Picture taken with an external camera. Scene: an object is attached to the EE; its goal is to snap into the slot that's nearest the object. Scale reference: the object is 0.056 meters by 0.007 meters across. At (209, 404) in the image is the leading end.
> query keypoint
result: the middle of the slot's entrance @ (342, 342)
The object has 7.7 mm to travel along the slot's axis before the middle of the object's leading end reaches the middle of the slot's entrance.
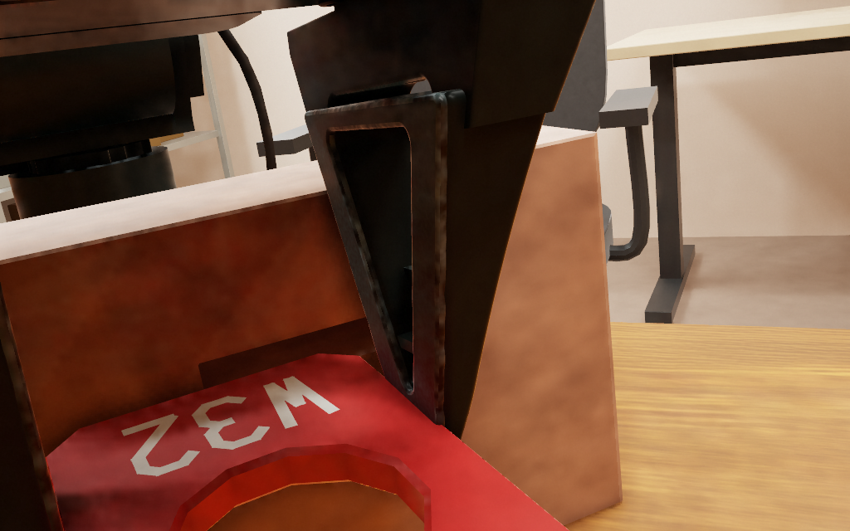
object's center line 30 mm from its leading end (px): (265, 486)
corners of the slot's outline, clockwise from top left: (197, 363), (464, 289), (469, 323), (206, 401)
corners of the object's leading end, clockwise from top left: (68, 431), (325, 350), (329, 382), (78, 466)
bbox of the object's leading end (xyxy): [68, 350, 329, 466]
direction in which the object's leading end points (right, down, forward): [-0.50, -0.27, 0.82]
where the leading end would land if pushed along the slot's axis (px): (202, 389)

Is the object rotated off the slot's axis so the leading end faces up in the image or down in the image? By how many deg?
up, 3.9°

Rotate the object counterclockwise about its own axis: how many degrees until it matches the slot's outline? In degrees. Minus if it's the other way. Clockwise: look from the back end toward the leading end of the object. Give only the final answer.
1.2

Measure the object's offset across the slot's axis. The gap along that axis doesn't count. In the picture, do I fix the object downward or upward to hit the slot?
Fix it upward in the picture.

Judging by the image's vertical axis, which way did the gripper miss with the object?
Down

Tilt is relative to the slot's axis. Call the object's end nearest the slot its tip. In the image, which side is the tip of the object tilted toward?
Left

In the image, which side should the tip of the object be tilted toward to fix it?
Right
